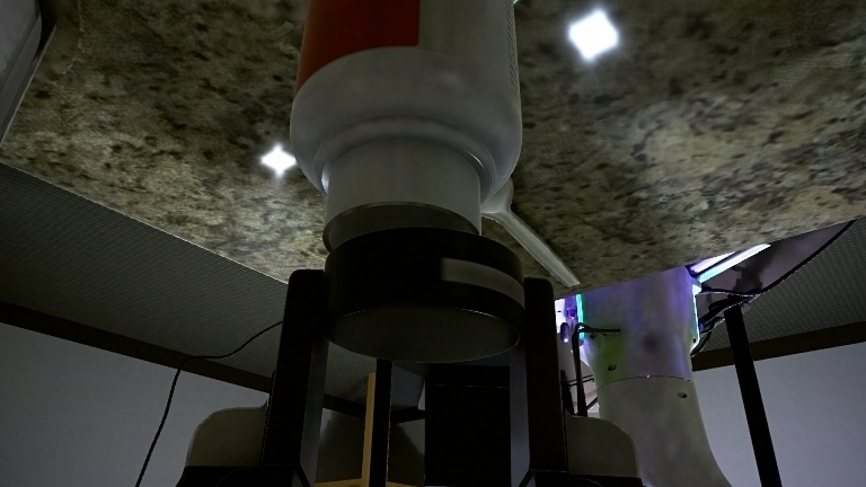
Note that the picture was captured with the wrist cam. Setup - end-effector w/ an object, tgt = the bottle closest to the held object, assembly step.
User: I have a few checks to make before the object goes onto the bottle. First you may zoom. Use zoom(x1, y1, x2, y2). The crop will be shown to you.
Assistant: zoom(250, 80, 610, 440)
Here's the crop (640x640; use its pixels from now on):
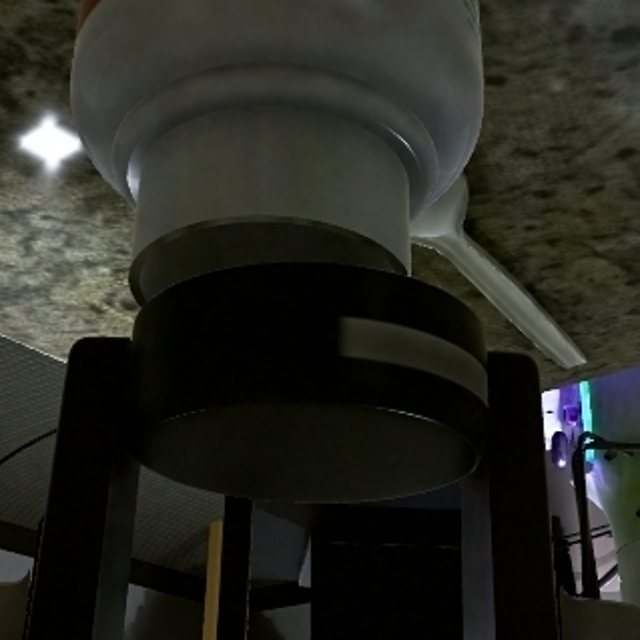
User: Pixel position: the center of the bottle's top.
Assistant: (270, 291)
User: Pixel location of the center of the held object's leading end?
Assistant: (309, 338)
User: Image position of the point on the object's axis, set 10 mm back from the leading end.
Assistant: (307, 421)
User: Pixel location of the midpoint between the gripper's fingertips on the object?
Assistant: (306, 377)
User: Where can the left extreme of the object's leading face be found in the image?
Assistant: (134, 331)
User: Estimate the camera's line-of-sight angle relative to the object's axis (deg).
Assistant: 67 degrees
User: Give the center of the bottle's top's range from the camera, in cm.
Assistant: 12.2 cm
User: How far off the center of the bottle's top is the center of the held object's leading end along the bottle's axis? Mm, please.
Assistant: 3.5 mm
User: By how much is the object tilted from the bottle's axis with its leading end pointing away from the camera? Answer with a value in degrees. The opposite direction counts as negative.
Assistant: -3
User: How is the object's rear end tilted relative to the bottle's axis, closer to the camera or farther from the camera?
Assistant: Farther
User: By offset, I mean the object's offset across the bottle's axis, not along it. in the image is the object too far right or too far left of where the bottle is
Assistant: too far right
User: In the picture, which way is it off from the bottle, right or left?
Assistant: right
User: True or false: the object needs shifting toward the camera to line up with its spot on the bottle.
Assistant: True
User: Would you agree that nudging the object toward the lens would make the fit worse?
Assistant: No
